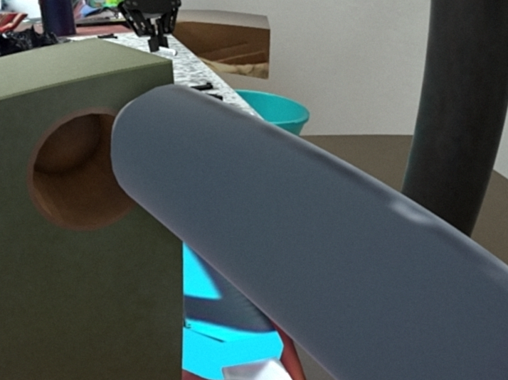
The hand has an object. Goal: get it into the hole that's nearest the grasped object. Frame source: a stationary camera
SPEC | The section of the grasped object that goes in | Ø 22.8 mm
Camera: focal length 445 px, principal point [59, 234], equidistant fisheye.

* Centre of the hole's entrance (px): [92, 172]
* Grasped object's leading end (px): [144, 131]
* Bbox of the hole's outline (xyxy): [32, 113, 148, 226]
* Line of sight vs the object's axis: 31 deg
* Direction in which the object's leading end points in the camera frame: [-0.27, -0.47, 0.84]
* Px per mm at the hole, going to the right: 4.6
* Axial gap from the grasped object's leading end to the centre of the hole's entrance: 3.3 mm
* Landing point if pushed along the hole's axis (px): [137, 126]
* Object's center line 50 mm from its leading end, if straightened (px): [322, 268]

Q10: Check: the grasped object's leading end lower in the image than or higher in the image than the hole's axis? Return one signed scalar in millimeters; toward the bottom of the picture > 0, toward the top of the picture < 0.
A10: -9.4

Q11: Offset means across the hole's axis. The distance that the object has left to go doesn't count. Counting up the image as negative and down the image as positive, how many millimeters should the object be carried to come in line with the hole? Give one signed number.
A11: +9.4 mm

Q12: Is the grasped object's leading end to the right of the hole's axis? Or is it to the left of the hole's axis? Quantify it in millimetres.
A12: Right, 9.4 mm

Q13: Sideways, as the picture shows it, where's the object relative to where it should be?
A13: Too far right

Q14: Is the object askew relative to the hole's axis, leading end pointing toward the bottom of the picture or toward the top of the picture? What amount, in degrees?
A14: Down, 1 deg

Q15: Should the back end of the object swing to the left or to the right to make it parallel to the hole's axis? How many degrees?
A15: Left, 1 deg

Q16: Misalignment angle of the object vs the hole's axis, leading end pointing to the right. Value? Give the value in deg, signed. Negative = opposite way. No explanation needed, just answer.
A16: -1
